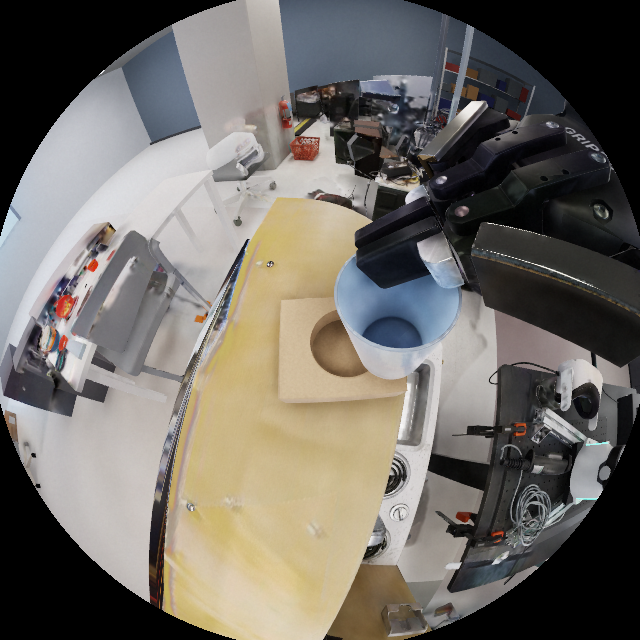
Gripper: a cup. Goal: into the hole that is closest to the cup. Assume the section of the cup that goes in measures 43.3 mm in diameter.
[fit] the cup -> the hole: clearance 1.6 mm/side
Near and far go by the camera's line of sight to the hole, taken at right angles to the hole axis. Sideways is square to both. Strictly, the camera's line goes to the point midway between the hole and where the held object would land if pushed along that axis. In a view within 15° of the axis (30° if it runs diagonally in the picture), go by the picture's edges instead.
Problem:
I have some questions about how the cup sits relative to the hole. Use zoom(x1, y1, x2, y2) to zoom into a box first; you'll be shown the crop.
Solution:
zoom(250, 250, 480, 480)
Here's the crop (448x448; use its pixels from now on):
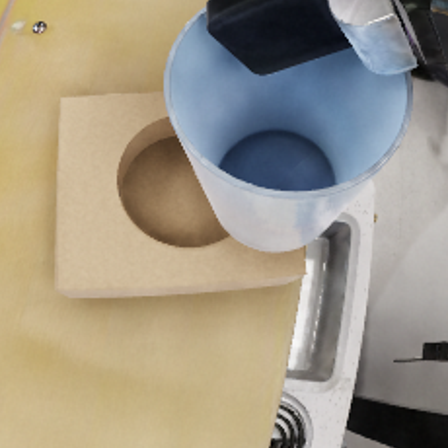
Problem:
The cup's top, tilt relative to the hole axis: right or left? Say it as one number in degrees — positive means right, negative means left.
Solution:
-10
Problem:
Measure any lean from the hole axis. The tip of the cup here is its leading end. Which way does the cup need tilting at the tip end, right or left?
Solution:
Left
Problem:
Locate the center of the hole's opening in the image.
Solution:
(188, 177)
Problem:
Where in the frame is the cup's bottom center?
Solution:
(275, 188)
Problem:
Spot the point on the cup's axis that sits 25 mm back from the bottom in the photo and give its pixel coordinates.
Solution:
(279, 157)
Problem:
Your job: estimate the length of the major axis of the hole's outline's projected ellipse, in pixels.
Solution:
142 px
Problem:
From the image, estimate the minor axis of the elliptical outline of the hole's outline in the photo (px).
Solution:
132 px
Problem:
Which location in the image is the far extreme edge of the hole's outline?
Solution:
(215, 120)
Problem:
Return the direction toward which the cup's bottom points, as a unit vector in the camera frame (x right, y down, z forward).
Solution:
[0.24, 0.43, 0.87]
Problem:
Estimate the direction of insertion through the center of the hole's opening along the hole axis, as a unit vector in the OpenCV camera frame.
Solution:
[0.05, 0.44, 0.90]
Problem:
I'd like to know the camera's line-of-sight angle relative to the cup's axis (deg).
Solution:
19 degrees
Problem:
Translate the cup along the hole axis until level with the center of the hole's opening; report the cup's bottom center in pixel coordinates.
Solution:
(272, 192)
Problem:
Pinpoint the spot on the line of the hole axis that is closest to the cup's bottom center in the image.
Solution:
(189, 172)
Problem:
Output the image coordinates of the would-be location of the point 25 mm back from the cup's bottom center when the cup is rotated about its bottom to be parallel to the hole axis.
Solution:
(297, 157)
